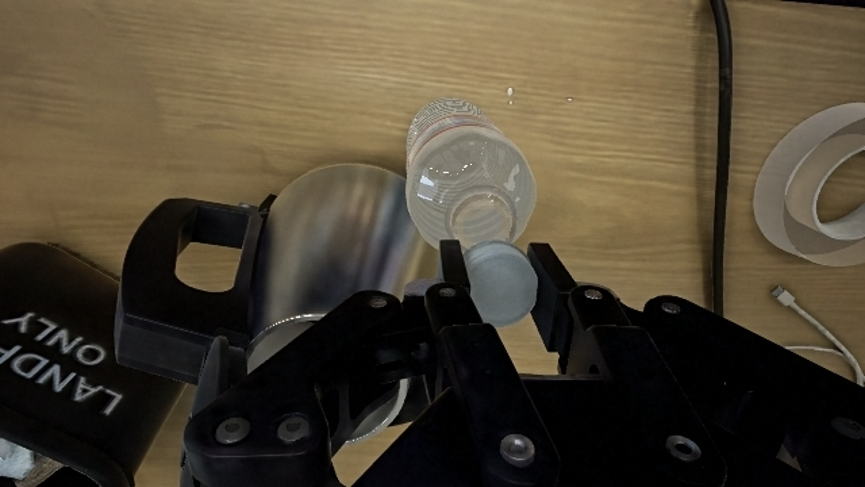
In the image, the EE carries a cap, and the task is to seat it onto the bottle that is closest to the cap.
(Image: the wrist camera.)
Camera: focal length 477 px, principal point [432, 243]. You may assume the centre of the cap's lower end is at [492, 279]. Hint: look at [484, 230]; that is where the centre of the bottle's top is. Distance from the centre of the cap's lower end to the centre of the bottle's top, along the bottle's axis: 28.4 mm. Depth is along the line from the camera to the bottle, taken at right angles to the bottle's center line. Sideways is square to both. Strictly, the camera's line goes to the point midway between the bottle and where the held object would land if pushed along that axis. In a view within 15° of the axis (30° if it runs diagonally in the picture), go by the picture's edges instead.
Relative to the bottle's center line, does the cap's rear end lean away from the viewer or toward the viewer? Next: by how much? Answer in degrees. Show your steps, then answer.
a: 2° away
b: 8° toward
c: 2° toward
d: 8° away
If it were straight, the cap would be seen about 29° from end-on
It's seen about 21° from end-on
Its rear end leans 29 - 21 = 8° toward the viewer, so its leading end points away from the viewer
Answer: b
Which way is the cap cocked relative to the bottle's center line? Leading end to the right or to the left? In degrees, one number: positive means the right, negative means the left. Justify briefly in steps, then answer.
Leading end at [492, 279]
10 mm back along its center line: [498, 289]
If it were straight, that would be at [497, 293]
The difference has a component of 2.0 px to the right
At about 3.04 px/mm, that's 2.0 / 3.04 = 0.7 mm
Its rear end leans asin(0.7 / 10) = 4° that way, so its leading end points to the left
Answer: -4
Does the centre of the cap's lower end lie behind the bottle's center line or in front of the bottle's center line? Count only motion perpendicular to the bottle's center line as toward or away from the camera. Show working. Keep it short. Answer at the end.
Leading end at [492, 279], bottle at [484, 230]
Gap along the axis ≈ 28.4 mm
Pushed straight on, it lands at [481, 247]
Its miss has a component of 15.0 px away from the viewer
Scale that way ≈ 2.27 px/mm
Offset = 15.0 / 2.27 = 6.6 mm
Answer: Behind
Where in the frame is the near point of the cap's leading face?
[478, 242]
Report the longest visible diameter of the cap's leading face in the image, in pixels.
83 px
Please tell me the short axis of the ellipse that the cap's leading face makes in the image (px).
77 px
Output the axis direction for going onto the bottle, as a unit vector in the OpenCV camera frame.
[-0.05, -0.39, 0.92]
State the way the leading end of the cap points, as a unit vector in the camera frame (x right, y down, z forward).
[-0.05, -0.25, 0.97]
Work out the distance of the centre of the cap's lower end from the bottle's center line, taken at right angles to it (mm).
7.5 mm
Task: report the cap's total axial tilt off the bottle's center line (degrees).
9°
